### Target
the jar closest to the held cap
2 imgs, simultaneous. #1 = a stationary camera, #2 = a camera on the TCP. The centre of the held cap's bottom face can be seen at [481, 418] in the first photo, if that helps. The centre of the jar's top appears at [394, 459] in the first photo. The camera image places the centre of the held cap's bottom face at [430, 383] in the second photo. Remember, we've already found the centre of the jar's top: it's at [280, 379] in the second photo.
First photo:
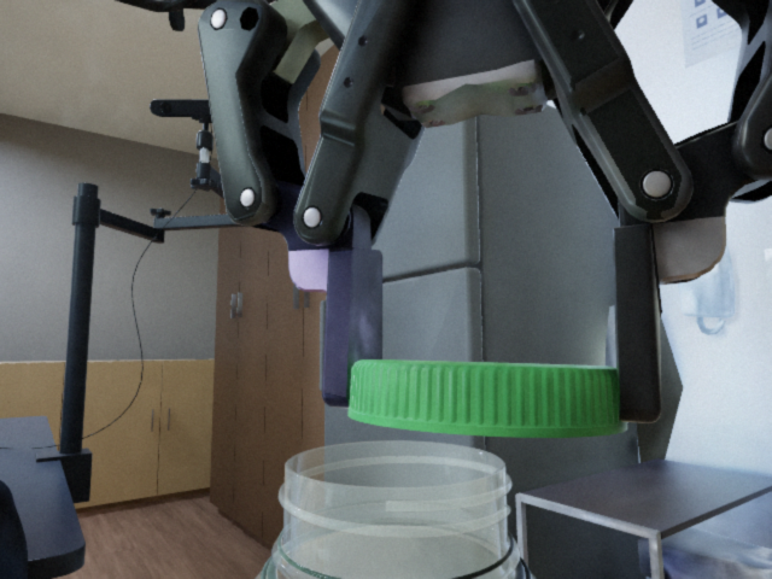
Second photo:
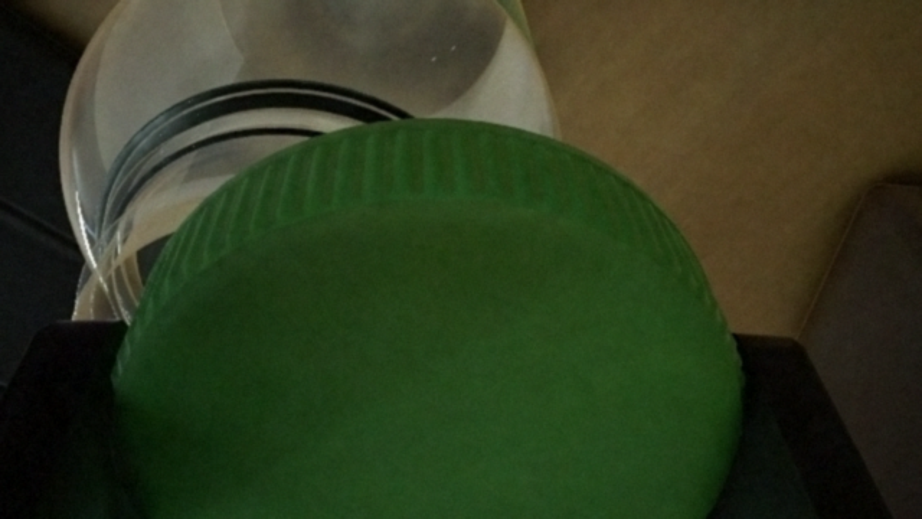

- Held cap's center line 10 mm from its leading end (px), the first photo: [481, 372]
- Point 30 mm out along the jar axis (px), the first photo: [394, 322]
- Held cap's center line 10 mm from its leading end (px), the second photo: [433, 455]
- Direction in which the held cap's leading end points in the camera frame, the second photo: [-0.05, -0.55, 0.83]
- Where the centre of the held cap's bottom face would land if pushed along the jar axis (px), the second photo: [430, 329]
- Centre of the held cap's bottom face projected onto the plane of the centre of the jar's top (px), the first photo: [481, 457]
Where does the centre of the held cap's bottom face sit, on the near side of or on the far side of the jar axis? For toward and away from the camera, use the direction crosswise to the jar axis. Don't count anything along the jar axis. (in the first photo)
Far side
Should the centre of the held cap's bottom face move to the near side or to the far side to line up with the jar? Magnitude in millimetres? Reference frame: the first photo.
Near side, 3.0 mm
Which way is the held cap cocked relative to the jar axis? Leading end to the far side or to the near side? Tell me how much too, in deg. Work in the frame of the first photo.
Near side, 2°
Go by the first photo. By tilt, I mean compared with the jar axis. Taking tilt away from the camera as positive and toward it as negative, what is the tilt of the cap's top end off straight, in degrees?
+2°
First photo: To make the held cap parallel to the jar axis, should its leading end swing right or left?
Right
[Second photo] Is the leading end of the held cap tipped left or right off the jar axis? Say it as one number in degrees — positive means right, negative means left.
-1
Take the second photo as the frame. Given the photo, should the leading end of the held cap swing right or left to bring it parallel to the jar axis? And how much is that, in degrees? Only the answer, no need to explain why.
Right, 1°
